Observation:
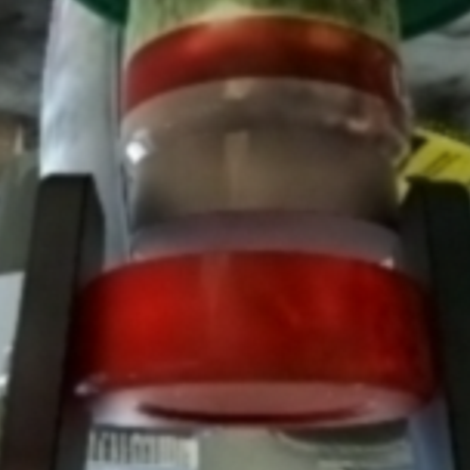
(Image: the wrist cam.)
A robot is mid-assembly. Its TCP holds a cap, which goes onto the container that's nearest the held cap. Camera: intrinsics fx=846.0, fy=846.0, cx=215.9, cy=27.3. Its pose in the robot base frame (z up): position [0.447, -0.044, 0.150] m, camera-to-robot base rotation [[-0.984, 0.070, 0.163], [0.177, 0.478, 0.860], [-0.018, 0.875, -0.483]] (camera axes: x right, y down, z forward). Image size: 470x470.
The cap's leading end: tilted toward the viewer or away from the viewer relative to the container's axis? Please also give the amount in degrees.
2.5° away

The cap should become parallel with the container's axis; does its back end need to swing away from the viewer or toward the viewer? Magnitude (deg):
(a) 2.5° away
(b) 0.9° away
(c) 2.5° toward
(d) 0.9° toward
a

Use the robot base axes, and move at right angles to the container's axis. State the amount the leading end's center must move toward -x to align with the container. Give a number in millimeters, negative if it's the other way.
0.5

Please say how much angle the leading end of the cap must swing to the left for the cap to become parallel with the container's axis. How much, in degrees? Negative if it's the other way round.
-0.8

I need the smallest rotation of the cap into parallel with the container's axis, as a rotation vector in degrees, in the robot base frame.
[-2, 1, 0]

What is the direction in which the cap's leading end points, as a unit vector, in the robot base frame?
[0.02, 0.04, -1.00]

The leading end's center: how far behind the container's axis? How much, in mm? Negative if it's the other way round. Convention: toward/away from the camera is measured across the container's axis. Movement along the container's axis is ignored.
-10.4

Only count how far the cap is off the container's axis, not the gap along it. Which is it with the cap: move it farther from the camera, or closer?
Move it farther from the camera, 10.4 mm.

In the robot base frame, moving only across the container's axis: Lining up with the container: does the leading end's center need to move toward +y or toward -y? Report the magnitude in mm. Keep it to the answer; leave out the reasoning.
10.5 mm +y

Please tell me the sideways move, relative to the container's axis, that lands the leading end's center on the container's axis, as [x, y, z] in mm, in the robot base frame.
[-0.5, 10.5, 0.0]
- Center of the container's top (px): (265, 249)
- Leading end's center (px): (251, 298)
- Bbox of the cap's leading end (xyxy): [82, 248, 423, 333]
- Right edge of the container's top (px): (403, 250)
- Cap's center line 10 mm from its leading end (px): (252, 380)
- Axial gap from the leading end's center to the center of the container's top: 9.0 mm
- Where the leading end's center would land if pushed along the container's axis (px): (251, 229)
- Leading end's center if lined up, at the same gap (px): (265, 313)
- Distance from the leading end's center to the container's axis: 10.6 mm
